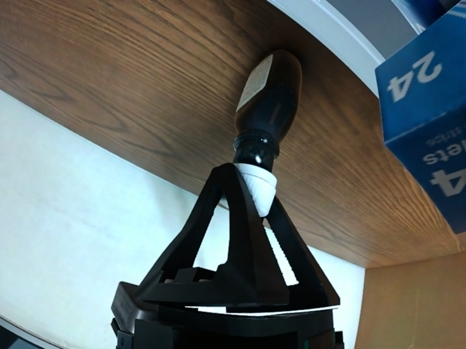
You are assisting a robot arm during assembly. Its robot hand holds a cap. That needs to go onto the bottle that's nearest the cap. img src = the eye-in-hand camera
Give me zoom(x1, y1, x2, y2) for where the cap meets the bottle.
zoom(200, 140, 300, 240)
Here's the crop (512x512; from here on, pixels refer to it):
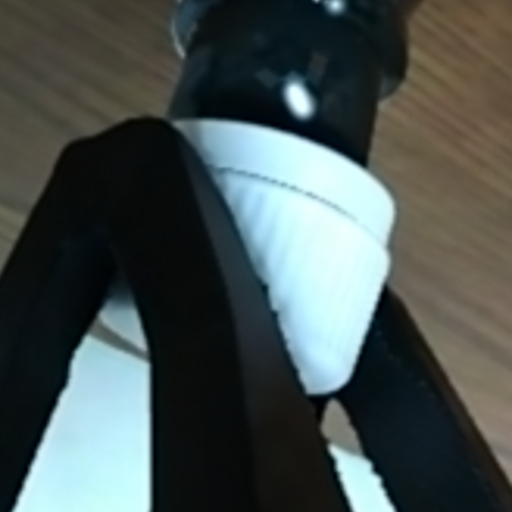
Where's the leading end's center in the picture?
(271, 178)
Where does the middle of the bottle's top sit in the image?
(264, 150)
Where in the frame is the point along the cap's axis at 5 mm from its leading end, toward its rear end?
(259, 217)
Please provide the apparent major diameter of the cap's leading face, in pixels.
253 px
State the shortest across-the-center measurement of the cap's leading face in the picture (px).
91 px
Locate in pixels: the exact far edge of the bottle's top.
(252, 200)
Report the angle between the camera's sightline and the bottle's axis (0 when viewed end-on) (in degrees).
58 degrees
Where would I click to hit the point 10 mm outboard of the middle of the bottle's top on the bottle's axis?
(245, 224)
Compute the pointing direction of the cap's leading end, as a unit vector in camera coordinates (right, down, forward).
[0.31, -0.89, 0.33]
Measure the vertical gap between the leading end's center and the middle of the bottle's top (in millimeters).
3.5 mm
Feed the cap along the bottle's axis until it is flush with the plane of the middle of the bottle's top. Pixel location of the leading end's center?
(278, 152)
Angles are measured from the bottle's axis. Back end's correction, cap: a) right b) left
a
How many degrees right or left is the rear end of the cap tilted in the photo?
3° left.
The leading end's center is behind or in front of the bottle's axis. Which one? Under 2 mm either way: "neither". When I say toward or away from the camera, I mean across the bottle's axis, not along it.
neither
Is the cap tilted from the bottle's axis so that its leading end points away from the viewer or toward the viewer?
toward
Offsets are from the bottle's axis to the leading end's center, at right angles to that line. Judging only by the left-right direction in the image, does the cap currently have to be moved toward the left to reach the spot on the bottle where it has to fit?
Yes
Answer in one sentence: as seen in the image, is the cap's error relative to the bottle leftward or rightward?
Its error is rightward.
